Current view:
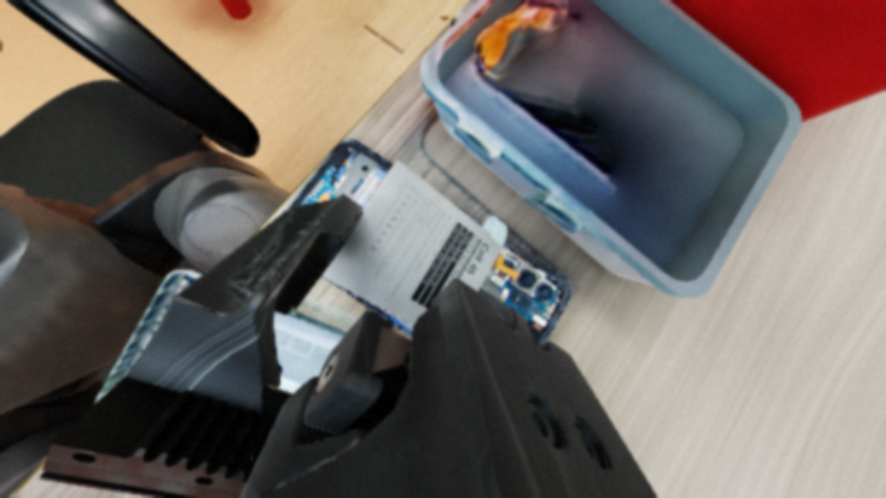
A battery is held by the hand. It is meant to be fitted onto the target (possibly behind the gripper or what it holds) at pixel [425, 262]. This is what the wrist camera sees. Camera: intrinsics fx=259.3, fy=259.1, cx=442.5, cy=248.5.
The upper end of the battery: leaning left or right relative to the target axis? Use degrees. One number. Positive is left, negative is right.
-19
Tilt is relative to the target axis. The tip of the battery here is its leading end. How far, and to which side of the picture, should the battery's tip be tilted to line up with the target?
19° to the right
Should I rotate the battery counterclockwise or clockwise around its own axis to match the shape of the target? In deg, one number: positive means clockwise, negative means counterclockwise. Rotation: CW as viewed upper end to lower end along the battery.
1
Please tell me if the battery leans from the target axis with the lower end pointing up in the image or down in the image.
Up
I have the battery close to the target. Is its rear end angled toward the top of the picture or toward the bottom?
Bottom
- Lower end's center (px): [424, 258]
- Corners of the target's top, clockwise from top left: [346, 132], [578, 285], [511, 405], [262, 237]
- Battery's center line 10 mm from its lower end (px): [431, 260]
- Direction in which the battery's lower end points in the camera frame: [-0.39, -0.04, 0.92]
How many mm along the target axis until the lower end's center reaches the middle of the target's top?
Hard to tell from nearly end-on: probably 15 to 30 mm. A look from the side would help.
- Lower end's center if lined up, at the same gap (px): [425, 259]
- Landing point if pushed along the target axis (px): [424, 261]
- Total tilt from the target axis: 21°
